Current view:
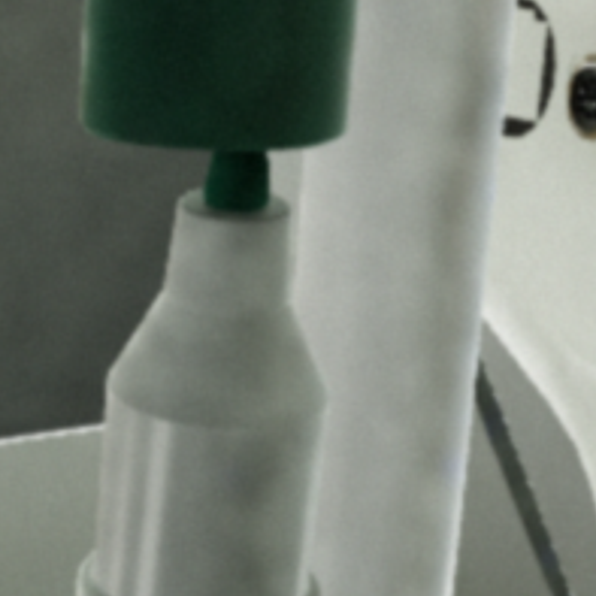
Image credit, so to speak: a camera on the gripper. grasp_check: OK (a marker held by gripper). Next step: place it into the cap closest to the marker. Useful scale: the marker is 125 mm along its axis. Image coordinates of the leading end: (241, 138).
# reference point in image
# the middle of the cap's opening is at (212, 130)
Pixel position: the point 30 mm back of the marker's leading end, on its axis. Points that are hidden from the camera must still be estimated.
(202, 580)

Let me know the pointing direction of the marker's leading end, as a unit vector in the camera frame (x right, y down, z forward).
[0.02, -0.88, -0.47]

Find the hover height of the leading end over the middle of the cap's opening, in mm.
0.5 mm

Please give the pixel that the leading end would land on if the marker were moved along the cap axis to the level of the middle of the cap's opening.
(242, 130)

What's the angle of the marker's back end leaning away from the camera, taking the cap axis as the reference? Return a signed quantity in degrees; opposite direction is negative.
7

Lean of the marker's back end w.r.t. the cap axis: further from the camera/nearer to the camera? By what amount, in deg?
Further, 7°

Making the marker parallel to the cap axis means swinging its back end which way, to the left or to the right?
Right

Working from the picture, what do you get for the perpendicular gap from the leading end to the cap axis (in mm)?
1.8 mm
